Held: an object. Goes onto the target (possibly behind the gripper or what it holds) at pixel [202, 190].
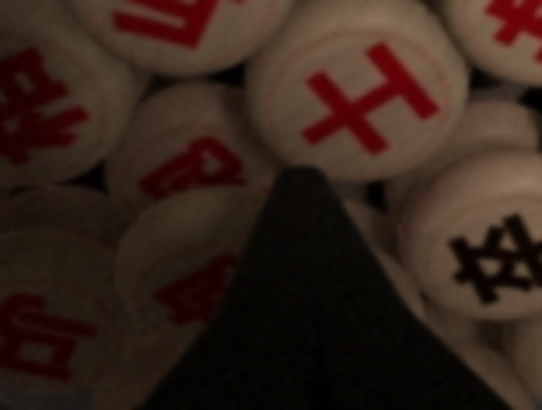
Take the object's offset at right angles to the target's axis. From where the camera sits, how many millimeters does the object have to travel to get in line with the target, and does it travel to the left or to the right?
3.6 mm, to the left
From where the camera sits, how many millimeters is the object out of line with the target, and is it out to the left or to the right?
3.6 mm, to the right
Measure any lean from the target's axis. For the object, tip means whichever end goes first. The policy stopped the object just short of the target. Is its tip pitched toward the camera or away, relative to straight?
Its tip is pitched toward the camera.
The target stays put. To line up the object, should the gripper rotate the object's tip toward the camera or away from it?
Rotate the tip 8° away from the camera.
